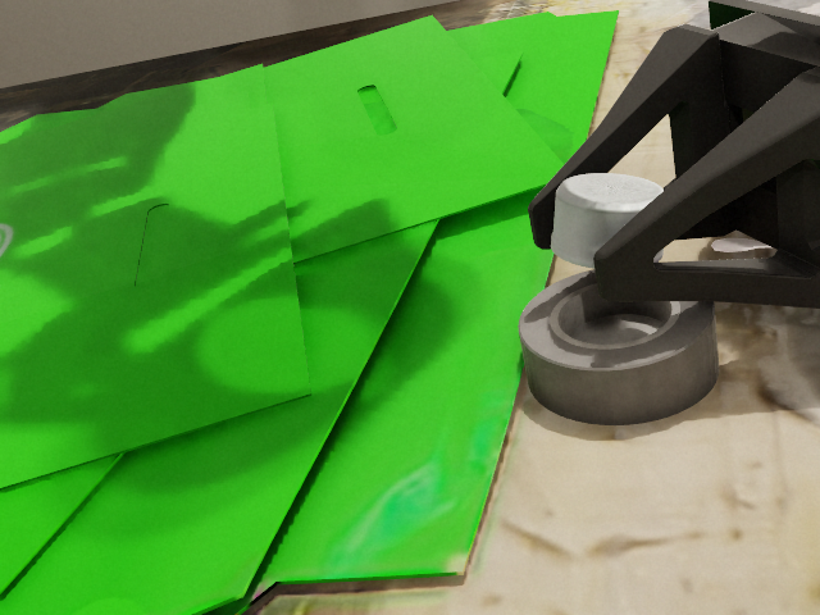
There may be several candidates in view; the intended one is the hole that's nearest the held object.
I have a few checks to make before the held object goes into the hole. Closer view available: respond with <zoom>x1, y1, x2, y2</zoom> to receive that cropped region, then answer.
<zoom>510, 140, 750, 380</zoom>
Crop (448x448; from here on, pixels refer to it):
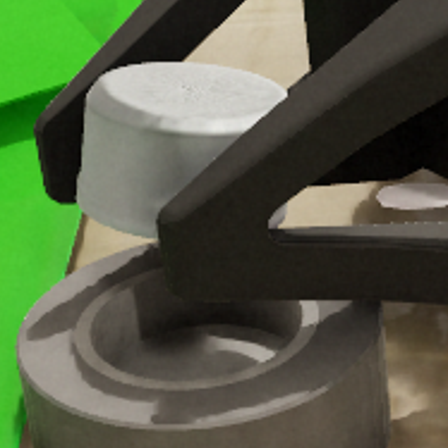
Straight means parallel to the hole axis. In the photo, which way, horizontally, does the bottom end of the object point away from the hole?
Left
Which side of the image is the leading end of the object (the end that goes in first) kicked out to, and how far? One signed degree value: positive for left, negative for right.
12°
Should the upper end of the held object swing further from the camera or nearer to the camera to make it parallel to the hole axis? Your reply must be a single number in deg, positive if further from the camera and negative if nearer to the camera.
-7
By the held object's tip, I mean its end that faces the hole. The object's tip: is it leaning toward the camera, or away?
toward
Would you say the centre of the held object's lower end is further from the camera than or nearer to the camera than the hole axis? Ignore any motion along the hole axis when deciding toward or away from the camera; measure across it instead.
Further
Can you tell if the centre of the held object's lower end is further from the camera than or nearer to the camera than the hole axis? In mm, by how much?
4.8 mm further
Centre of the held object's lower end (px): (180, 203)
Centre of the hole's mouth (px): (194, 322)
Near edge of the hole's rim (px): (202, 379)
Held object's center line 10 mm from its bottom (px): (186, 141)
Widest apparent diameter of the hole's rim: 214 px
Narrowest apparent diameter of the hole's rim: 110 px
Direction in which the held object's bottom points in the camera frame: [-0.01, 0.91, 0.42]
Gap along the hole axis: 18.5 mm
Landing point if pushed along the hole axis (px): (193, 306)
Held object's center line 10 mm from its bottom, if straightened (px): (172, 145)
